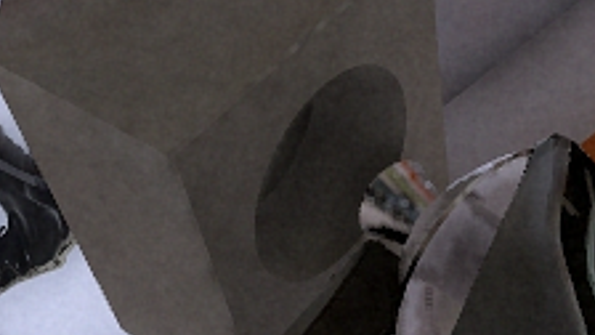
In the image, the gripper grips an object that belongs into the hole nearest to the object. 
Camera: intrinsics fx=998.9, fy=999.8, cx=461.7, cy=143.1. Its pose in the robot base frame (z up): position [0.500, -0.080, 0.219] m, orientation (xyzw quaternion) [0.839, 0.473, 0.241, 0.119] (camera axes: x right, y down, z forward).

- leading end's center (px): (388, 196)
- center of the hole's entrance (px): (336, 175)
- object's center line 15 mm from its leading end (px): (460, 246)
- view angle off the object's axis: 55.0°
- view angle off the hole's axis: 59.9°
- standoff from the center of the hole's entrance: 9.3 mm
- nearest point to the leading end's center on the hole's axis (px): (385, 199)
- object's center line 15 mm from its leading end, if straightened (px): (472, 237)
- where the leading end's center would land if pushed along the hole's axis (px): (340, 172)

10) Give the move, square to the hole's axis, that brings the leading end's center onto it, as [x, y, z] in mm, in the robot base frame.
[-0.1, -0.6, 0.5]

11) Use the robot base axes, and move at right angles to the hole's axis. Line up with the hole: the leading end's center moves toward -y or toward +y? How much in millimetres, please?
-y, 0.6 mm

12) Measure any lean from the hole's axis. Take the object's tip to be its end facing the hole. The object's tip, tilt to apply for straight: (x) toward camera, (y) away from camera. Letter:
x

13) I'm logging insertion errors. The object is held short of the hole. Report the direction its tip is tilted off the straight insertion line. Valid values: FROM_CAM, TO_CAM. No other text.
FROM_CAM

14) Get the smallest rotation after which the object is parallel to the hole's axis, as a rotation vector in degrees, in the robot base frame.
[-9, 6, 1]

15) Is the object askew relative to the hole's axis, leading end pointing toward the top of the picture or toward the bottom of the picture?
up

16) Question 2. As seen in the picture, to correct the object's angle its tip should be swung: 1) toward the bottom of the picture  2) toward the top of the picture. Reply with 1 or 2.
1

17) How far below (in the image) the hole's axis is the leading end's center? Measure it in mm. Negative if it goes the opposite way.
-0.7
